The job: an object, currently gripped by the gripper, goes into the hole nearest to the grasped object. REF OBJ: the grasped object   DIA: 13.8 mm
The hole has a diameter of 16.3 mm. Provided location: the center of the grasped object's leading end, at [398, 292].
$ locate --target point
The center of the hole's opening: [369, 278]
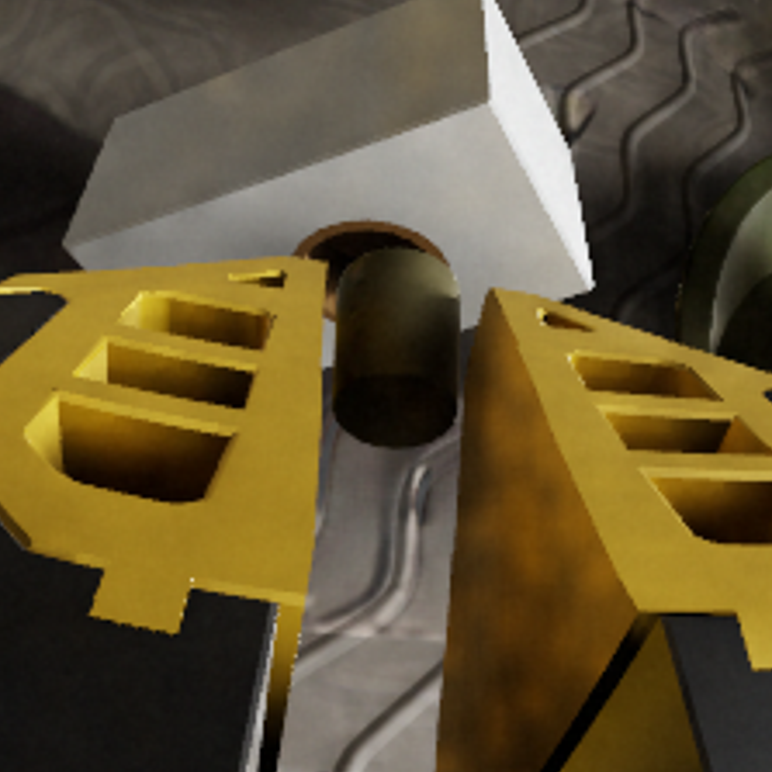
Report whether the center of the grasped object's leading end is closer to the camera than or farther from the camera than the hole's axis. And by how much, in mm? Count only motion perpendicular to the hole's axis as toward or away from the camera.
Closer, 3.9 mm
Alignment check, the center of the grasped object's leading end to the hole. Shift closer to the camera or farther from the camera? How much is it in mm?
Farther, 3.9 mm
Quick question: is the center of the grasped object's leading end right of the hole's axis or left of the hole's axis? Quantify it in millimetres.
Right, 3.4 mm
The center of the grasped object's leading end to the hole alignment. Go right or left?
Left
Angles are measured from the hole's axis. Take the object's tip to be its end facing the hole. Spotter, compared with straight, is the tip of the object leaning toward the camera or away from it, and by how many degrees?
Away from the camera, 5°
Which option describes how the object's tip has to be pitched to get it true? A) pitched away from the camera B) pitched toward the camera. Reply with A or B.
B
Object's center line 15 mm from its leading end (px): [395, 391]
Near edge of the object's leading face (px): [401, 245]
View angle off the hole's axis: 48°
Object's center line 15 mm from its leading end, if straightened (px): [395, 400]
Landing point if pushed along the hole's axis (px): [400, 257]
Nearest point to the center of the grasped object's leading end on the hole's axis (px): [367, 312]
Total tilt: 5°
